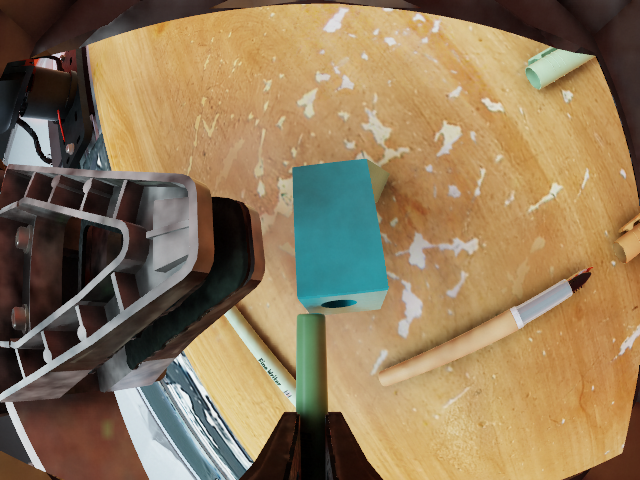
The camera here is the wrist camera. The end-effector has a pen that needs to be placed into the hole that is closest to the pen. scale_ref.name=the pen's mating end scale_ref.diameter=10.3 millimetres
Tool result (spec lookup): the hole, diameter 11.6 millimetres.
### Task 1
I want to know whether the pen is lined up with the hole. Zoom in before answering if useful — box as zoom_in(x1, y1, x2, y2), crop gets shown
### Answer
zoom_in(220, 280, 370, 430)
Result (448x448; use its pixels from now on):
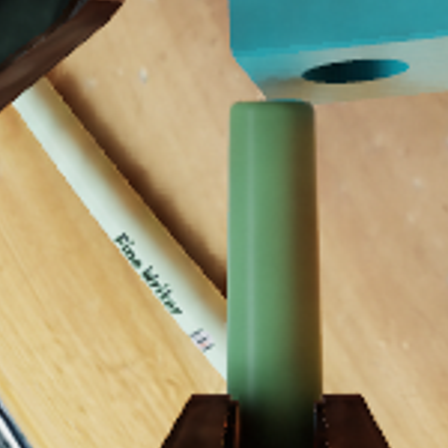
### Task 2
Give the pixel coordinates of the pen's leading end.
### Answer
(272, 100)
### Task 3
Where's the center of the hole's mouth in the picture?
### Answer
(355, 71)
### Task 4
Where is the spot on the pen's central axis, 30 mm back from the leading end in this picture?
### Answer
(274, 370)
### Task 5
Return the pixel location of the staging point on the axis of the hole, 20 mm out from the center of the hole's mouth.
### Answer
(371, 258)
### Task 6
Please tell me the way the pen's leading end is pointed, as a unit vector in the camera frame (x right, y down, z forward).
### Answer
[-0.01, -0.96, 0.27]
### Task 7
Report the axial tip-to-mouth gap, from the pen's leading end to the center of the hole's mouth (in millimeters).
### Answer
2 mm
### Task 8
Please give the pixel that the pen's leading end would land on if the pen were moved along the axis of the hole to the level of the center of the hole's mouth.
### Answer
(270, 81)
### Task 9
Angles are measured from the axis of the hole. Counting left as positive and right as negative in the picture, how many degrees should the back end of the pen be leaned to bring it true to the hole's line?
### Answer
-4°
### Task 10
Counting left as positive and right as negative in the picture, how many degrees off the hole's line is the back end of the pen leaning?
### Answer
4°
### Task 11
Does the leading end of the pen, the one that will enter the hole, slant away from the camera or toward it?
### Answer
toward
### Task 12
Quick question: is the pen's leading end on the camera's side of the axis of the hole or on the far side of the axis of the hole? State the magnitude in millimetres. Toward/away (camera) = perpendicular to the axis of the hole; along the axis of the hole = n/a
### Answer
far side, 2 mm
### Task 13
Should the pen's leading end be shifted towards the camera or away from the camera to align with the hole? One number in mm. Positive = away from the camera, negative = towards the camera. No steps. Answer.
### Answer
-2
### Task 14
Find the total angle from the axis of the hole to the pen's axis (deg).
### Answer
10 degrees
